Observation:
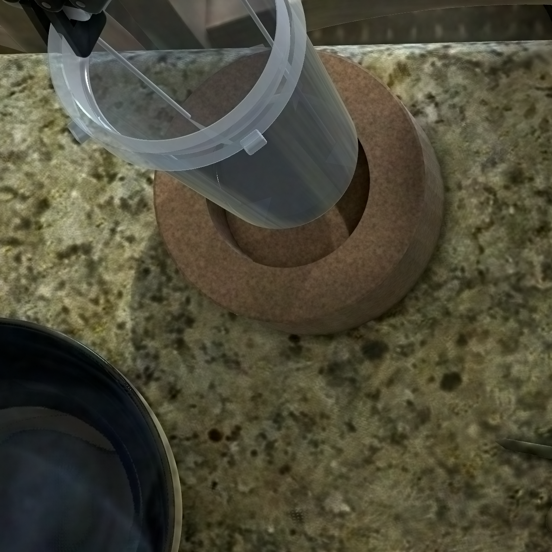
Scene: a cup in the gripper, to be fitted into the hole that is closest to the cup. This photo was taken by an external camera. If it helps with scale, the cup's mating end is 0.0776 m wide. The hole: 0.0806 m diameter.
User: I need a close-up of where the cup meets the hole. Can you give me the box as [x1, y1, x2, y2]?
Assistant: [120, 30, 460, 370]
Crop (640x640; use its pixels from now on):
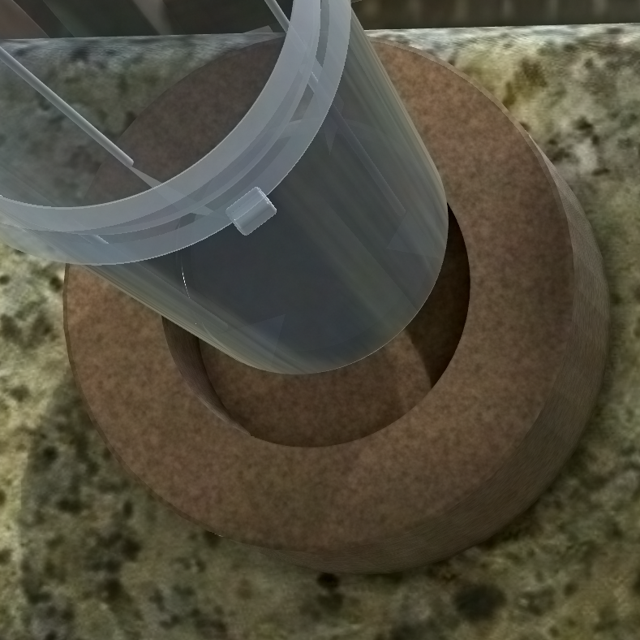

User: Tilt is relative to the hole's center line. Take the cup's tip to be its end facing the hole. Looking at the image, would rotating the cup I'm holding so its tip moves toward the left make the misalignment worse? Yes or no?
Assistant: No

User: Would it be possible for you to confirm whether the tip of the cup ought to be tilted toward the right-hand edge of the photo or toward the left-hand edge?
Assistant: It ought to be tilted toward the left-hand edge.

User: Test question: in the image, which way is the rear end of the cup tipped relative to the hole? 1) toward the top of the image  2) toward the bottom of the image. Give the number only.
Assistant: 1

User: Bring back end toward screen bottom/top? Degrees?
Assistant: Toward screen bottom, 7°

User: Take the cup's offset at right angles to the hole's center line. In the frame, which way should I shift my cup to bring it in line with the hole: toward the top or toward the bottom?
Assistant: bottom

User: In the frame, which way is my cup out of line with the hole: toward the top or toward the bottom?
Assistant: top

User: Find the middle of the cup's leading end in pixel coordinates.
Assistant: (311, 238)

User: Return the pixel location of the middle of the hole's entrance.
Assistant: (313, 289)

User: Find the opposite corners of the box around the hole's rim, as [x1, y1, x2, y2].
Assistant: [160, 133, 469, 446]

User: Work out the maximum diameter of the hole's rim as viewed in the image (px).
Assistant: 319

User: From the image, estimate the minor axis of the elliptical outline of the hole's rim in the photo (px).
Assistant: 303

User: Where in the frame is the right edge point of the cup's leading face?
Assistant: (449, 229)

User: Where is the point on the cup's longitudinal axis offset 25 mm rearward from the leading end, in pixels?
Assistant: (281, 206)

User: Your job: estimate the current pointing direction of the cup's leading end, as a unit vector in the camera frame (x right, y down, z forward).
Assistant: [0.30, 0.25, 0.92]

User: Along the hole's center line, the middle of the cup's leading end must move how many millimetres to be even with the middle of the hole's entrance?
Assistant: 10 mm

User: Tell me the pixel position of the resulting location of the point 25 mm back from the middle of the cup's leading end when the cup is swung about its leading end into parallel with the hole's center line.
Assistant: (288, 219)

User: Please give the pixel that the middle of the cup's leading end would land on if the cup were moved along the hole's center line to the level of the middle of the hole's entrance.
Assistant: (321, 246)
